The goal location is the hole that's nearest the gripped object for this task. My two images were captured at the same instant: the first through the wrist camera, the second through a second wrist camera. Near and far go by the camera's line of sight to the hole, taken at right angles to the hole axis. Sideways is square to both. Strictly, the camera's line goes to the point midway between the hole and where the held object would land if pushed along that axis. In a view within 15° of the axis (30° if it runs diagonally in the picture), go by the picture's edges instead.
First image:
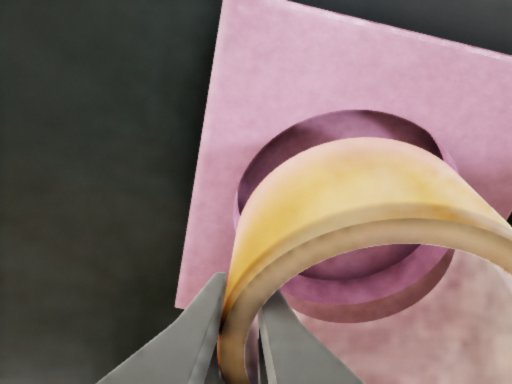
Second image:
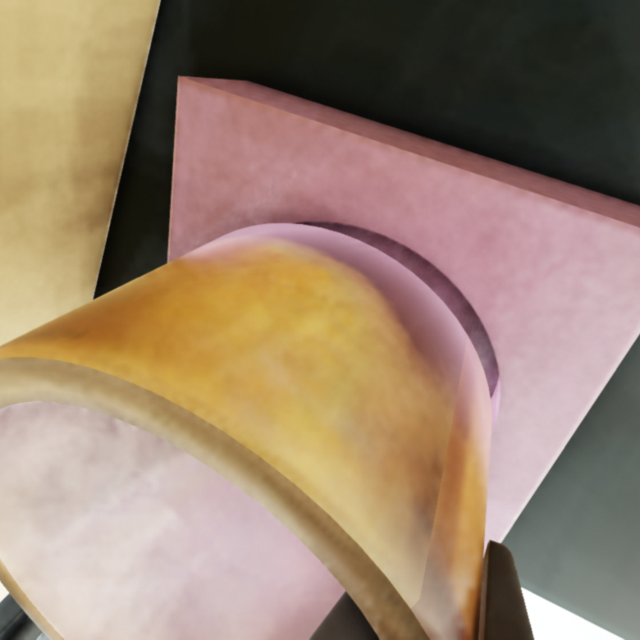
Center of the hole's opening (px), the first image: (345, 220)
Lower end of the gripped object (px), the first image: (353, 249)
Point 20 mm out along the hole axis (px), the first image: (354, 251)
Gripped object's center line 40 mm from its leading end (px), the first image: (379, 338)
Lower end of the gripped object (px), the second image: (311, 388)
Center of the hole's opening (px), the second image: (336, 371)
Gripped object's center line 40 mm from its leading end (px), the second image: (196, 557)
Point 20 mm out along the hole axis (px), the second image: (303, 424)
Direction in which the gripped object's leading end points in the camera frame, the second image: [0.31, -0.34, 0.89]
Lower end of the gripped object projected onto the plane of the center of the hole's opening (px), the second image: (332, 357)
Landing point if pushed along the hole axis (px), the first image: (347, 229)
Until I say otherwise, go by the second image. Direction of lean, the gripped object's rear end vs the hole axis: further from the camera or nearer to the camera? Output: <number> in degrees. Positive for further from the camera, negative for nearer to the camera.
+0.9
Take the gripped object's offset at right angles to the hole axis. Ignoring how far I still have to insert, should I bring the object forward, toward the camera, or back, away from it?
I should bring it back.
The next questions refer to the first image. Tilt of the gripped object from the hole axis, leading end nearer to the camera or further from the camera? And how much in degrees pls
Further, 0.7°
